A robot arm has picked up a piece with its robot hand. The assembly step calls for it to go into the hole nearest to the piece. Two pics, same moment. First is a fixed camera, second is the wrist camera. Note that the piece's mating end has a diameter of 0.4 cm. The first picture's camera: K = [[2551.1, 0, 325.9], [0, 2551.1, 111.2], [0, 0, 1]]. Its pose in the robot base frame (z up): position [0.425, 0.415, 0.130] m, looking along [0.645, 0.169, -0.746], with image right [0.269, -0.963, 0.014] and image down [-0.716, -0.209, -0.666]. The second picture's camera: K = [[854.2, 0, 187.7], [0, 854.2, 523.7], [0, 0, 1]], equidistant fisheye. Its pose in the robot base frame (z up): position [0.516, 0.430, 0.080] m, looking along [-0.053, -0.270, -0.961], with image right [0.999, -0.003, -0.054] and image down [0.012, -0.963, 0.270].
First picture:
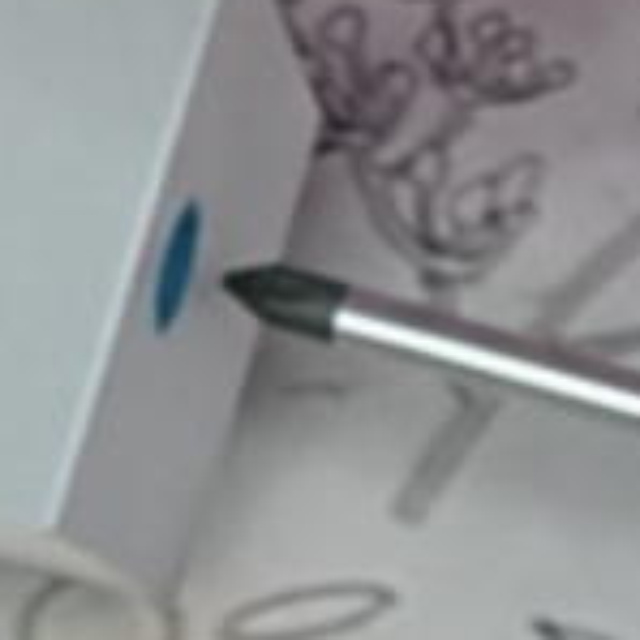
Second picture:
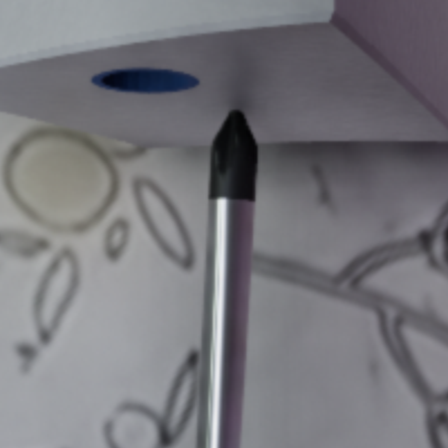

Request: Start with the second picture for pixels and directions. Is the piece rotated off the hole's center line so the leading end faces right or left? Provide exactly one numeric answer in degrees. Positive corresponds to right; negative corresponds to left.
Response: 1
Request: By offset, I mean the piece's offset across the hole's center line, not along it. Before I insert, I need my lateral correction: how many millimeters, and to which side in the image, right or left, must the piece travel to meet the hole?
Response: 7.2 mm, left
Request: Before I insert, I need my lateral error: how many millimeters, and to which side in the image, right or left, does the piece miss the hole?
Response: 7.2 mm, right
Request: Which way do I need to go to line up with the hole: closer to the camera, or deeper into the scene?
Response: Closer to the camera.
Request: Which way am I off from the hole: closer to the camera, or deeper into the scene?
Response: Deeper into the scene.
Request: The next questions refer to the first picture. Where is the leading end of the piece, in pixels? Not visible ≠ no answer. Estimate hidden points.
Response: [223, 278]
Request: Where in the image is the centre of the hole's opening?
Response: [177, 266]
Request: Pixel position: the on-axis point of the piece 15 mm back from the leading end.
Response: [457, 350]
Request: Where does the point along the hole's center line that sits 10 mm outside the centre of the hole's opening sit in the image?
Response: [346, 309]
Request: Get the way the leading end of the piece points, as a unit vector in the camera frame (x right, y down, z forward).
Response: [-0.95, -0.28, 0.17]
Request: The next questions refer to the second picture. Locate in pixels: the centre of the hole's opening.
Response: [145, 81]
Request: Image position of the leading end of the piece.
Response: [236, 111]
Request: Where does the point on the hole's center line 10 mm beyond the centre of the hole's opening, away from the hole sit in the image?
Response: [141, 211]
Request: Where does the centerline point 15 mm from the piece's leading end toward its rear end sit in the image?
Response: [226, 284]
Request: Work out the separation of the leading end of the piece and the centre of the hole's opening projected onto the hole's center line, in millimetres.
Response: 0.3
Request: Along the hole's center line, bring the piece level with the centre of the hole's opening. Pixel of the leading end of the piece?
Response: [236, 108]
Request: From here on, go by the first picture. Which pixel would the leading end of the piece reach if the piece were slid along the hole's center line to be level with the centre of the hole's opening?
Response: [218, 277]
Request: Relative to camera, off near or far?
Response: Far
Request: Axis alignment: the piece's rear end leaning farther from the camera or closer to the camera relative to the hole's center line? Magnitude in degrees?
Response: 1° farther
